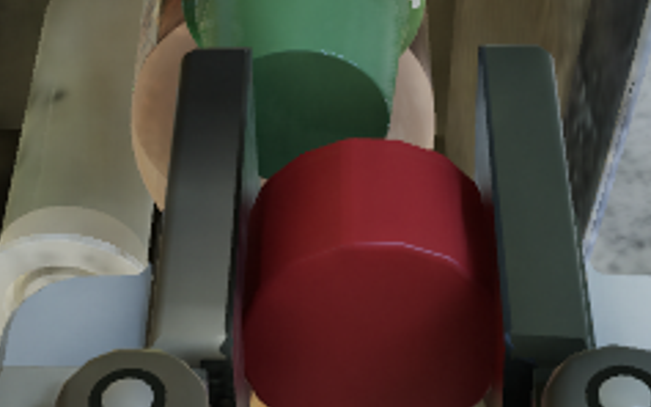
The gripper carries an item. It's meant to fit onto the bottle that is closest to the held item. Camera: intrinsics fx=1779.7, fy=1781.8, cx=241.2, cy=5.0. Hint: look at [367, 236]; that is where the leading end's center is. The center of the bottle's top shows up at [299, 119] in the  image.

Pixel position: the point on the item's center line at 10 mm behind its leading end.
[370, 312]
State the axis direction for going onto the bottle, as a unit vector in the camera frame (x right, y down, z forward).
[0.04, -0.62, 0.78]
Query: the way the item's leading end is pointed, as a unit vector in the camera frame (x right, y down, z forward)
[0.04, -0.55, 0.84]
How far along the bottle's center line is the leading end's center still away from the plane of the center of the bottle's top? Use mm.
12.4 mm
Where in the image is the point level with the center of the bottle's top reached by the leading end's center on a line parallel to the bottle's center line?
[365, 144]
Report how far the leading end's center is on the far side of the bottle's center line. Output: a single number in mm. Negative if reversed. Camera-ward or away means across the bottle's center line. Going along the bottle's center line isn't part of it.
3.2
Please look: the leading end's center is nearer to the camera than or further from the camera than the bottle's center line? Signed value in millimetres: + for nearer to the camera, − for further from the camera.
-3.2
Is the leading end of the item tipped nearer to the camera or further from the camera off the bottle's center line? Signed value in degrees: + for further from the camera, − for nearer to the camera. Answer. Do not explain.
5.3
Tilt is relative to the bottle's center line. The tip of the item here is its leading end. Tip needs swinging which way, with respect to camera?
Toward the camera.
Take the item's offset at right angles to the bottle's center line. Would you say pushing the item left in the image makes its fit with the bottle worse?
No
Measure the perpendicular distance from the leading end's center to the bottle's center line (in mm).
7.2 mm
